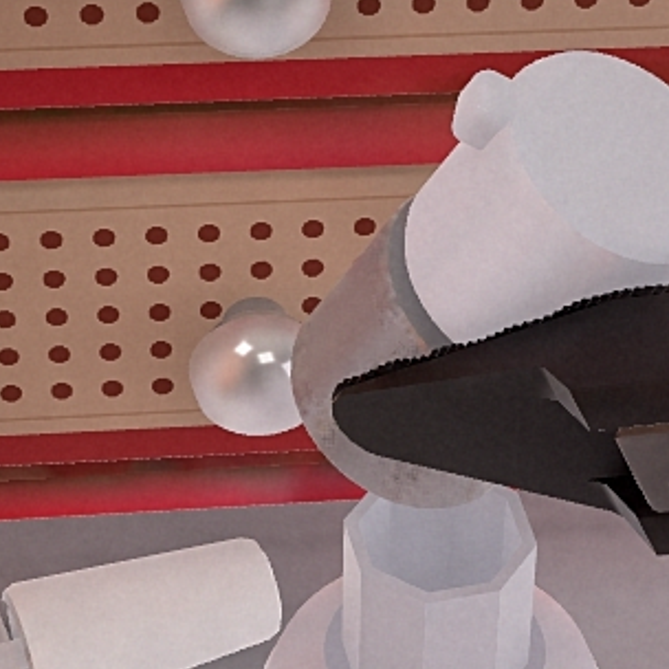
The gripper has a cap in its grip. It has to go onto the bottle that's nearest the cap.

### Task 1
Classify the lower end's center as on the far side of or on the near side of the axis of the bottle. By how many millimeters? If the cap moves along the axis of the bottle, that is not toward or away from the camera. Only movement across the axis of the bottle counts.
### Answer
Near side, 2 mm
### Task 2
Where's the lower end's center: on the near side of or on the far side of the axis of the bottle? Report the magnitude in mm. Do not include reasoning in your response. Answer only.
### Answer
Near side, 2 mm
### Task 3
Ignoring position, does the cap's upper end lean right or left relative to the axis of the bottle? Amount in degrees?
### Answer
Right, 26°
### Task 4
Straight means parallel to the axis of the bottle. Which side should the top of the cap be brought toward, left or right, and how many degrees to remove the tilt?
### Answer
Left, 26°
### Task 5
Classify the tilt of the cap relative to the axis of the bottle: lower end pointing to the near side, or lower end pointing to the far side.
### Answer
Far side
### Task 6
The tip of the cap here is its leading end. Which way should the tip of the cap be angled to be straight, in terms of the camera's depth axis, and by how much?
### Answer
Toward the camera, 11°
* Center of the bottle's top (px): [440, 531]
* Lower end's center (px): [399, 403]
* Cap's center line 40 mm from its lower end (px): [598, 182]
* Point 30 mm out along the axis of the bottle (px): [450, 320]
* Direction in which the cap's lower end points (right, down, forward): [-0.49, 0.49, 0.72]
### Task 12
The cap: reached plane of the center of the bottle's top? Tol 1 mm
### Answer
No
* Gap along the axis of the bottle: 20 mm
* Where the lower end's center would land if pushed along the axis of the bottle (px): [395, 544]
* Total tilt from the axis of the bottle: 28°
